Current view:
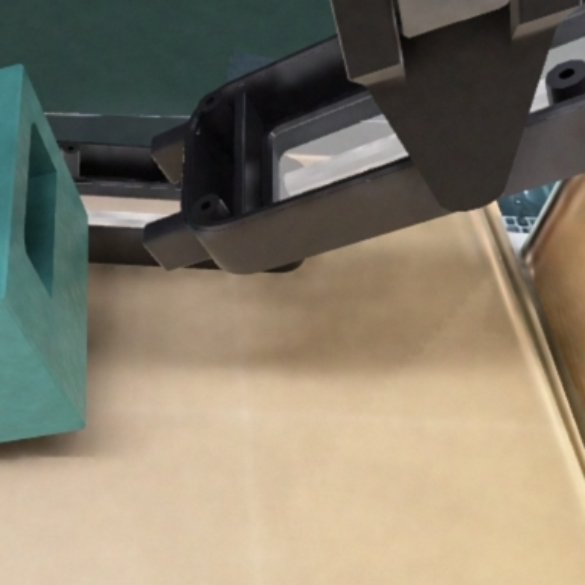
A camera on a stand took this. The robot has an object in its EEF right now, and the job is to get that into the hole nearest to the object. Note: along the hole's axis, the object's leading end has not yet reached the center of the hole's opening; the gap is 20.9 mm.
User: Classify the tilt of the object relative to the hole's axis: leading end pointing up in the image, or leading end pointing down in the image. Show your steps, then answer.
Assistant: Leading end at (157, 204)
50 mm back along its center line: (473, 84)
If it were straight, that would be at (471, 134)
The difference has a component of 48.0 px up in the image
At about 7.18 px/mm, that's 48.0 / 7.18 = 6.7 mm
Its rear end leans asin(6.7 / 50) = 8° that way, so its leading end points down in the image
Answer: down

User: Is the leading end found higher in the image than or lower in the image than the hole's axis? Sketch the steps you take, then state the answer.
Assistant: Leading end at (157, 204), hole at (41, 206)
Gap along the axis ≈ 20.9 mm
Pushed straight in, it lands at (42, 229)
Its miss has a component of 22.9 px down in the image
Scale that way ≈ 5.85 px/mm
Offset = 22.9 / 5.85 = 3.9 mm
Answer: lower

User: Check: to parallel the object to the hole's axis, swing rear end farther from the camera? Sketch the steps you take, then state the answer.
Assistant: If it were straight, the object would be seen about 82° from end-on
It's seen about 67° from end-on
Its rear end leans 82 - 67 = 15° closer to the camera, so its leading end points farther from the camera
Answer: yes

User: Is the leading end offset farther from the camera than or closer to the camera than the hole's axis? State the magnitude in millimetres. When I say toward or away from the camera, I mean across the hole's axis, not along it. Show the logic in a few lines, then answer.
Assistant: Leading end at (157, 204), hole at (41, 206)
Gap along the axis ≈ 20.9 mm
Pushed straight in, it lands at (42, 229)
Its miss has a component of 4.9 px closer to the camera
Scale that way ≈ 1.54 px/mm
Offset = 4.9 / 1.54 = 3.2 mm
Answer: 3.2 mm closer

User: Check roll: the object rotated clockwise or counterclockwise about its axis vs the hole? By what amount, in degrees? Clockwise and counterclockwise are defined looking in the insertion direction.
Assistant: 1° counterclockwise
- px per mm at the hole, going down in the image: 5.8
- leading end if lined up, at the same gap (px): (155, 180)
